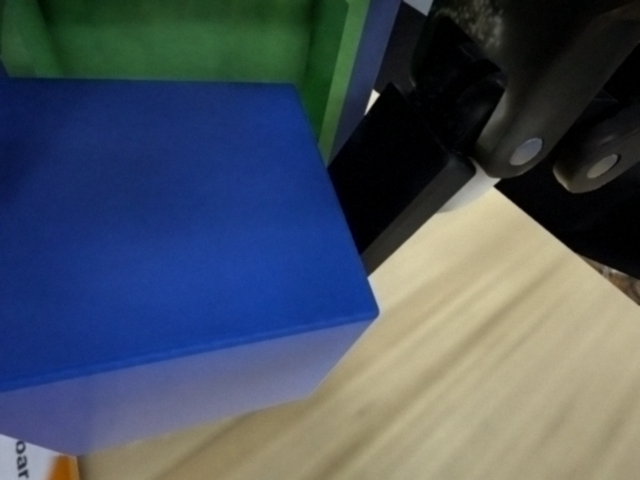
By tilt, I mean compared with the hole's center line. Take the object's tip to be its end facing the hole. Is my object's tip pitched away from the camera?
No.

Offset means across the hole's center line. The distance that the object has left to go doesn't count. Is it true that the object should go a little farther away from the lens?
No

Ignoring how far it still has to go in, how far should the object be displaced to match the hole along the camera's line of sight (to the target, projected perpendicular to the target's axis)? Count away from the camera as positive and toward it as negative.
-10 mm

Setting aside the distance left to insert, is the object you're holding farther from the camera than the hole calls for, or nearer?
Farther

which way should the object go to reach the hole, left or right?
right
